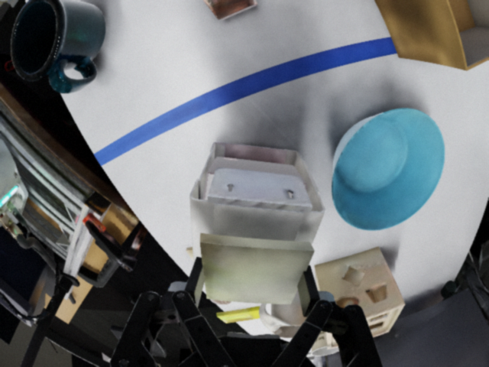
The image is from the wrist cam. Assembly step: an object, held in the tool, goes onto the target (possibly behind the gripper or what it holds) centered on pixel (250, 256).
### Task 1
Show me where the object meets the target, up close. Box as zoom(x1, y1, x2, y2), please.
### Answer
zoom(200, 90, 410, 300)
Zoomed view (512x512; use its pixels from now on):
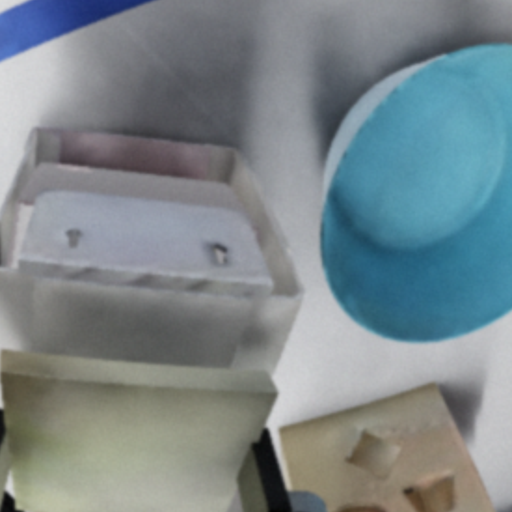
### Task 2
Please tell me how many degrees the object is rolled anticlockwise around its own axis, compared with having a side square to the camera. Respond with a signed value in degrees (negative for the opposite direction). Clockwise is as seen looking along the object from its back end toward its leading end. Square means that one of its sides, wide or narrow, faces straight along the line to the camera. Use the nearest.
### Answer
-4
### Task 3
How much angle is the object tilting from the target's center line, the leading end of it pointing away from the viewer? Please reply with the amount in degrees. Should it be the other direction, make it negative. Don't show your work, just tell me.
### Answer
-1
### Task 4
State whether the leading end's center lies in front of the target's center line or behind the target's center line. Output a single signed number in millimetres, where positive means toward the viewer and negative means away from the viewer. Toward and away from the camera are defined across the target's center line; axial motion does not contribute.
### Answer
+13.0
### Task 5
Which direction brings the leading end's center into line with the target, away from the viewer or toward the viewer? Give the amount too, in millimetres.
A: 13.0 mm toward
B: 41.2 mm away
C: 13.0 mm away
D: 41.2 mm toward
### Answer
C
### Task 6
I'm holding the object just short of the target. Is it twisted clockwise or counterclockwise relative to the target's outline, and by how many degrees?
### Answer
Counterclockwise, 2 degrees.
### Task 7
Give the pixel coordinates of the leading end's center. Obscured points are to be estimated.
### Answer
(125, 442)
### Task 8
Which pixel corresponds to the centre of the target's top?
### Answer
(123, 407)
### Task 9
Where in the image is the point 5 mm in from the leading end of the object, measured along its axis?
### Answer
(125, 454)
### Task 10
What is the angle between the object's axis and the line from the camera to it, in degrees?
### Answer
55
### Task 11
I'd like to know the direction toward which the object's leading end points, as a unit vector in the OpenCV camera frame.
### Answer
[0.03, -0.54, 0.84]
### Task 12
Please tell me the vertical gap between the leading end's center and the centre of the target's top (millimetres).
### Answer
26.5
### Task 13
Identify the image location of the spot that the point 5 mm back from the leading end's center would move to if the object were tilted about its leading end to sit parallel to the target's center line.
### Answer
(125, 454)
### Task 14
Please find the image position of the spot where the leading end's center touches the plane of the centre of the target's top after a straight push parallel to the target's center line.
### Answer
(126, 384)
